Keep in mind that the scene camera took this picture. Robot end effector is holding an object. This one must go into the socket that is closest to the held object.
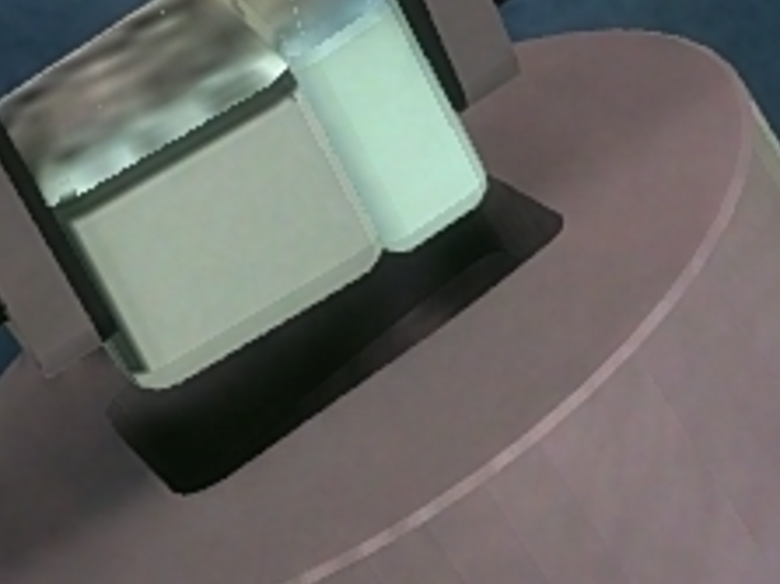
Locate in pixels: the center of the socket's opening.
[320, 319]
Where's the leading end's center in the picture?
[280, 254]
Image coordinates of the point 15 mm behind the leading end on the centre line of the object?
[199, 107]
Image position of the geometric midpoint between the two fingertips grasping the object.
[209, 120]
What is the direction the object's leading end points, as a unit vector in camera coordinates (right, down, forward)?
[0.44, 0.78, 0.45]
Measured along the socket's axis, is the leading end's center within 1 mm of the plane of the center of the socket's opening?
No
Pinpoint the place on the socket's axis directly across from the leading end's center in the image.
[278, 255]
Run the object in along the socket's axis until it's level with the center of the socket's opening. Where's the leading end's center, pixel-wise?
[323, 317]
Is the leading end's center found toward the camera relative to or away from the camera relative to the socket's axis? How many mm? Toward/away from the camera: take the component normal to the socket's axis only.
0.0 mm
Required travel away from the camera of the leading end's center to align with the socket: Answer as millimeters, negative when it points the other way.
0.0
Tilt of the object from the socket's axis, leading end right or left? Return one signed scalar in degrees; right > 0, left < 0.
-3.7
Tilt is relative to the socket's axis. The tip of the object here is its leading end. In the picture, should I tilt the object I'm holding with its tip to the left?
No
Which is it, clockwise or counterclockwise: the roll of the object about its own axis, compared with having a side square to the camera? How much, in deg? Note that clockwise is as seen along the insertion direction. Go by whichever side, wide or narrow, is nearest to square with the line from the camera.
6.6 deg counterclockwise
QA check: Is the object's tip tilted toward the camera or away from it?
The tip is tilted 4.7° away from the camera.
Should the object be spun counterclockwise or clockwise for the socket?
Counterclockwise
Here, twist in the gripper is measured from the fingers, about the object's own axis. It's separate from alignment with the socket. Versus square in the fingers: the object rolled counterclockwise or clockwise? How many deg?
1.3 deg clockwise
